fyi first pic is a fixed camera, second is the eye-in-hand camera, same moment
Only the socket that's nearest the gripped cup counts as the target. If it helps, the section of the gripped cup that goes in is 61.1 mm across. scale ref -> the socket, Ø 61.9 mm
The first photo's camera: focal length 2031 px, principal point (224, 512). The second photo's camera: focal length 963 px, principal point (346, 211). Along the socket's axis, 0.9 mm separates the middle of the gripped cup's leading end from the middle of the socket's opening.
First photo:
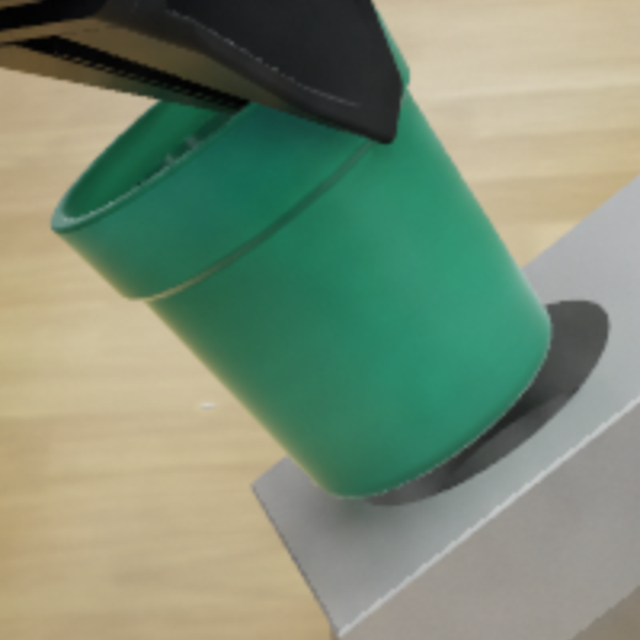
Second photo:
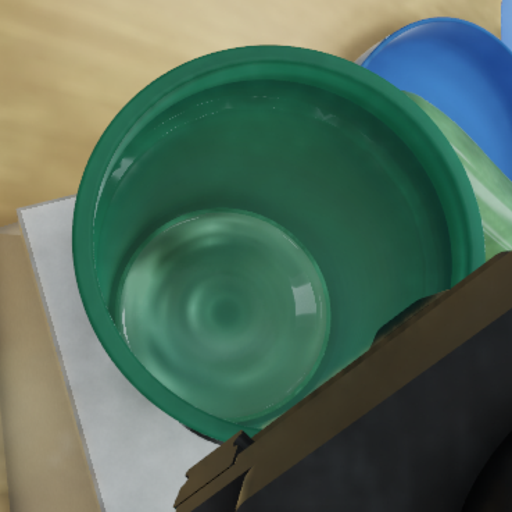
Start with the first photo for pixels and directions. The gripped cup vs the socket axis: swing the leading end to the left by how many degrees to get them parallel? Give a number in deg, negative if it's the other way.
0.3
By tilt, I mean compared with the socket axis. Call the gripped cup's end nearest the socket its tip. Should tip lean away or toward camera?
away
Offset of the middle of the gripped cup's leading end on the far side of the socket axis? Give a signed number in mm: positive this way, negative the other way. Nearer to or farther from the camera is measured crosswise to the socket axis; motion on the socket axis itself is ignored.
6
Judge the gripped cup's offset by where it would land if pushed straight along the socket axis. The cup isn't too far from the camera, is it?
Yes, it is.
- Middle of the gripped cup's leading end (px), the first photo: (440, 411)
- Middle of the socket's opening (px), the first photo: (478, 400)
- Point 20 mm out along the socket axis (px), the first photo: (421, 326)
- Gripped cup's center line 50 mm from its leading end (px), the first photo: (294, 223)
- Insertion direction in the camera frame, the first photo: [0.60, 0.72, 0.34]
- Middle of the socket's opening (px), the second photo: (257, 328)
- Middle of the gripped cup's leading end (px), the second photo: (225, 313)
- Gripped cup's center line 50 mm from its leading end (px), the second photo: (259, 271)
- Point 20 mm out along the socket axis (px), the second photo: (272, 316)
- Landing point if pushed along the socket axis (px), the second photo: (225, 313)
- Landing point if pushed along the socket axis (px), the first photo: (443, 414)
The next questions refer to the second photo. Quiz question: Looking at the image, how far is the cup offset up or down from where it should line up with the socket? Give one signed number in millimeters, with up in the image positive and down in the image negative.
+3 mm
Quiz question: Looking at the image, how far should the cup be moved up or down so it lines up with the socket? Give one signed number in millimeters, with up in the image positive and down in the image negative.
-3 mm
